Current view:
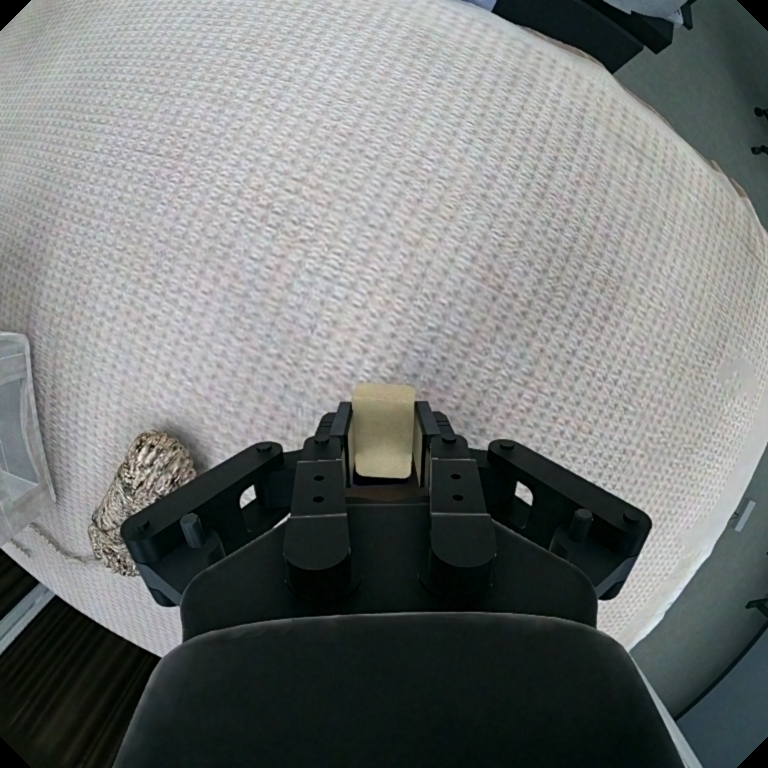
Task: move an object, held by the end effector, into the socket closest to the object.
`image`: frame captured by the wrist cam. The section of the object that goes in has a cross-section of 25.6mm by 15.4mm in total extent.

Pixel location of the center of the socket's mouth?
(380, 471)
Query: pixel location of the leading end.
(383, 467)
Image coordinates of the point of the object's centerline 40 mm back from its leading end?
(383, 394)
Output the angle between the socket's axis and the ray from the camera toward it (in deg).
45°
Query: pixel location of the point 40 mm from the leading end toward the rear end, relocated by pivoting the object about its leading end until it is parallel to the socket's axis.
(383, 396)
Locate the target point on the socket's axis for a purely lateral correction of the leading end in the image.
(380, 467)
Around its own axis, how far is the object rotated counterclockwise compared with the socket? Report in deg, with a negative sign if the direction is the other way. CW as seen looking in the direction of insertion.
-8
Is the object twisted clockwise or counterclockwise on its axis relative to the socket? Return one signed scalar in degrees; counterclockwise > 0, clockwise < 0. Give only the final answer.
-8
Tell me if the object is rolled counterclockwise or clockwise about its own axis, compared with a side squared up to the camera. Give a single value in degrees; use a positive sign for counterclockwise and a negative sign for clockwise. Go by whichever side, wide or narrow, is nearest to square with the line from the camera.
-6
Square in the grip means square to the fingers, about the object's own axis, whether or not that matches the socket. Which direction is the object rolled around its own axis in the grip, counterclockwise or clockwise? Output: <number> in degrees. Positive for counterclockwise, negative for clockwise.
-7
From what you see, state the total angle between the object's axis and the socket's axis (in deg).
2°
